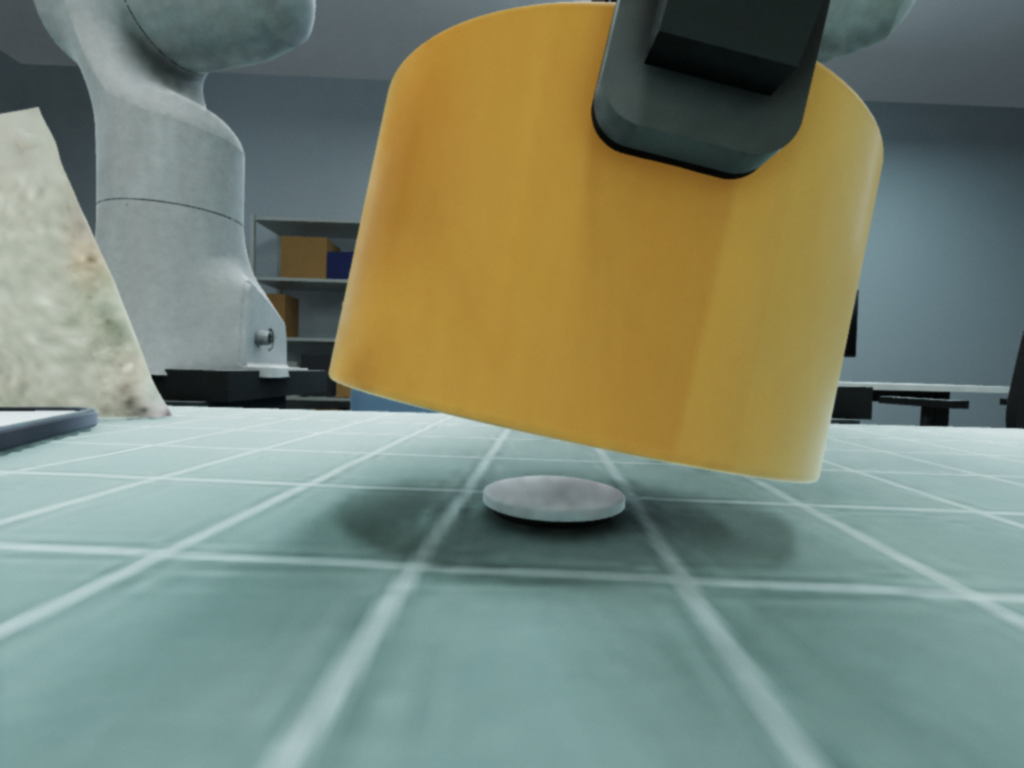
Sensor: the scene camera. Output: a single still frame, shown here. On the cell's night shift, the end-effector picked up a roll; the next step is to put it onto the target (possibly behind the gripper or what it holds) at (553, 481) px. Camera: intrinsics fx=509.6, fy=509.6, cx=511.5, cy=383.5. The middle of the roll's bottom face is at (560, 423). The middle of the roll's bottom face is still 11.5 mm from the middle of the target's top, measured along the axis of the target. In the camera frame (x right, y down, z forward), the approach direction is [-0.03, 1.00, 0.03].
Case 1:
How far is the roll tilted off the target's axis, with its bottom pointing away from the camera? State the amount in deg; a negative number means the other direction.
-3
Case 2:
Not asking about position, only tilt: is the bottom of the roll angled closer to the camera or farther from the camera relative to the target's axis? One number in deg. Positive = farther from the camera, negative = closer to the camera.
-3
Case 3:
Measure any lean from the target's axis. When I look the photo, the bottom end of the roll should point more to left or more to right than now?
right
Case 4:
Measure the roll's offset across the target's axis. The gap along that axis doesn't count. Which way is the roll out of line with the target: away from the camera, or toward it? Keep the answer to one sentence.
It is out of line away from the camera.
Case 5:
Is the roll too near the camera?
No
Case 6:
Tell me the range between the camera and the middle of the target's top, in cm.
10.7 cm
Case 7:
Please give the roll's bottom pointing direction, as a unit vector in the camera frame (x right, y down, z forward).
[-0.20, 0.98, -0.01]
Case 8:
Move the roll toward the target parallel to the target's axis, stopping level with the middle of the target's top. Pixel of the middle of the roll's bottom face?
(559, 478)
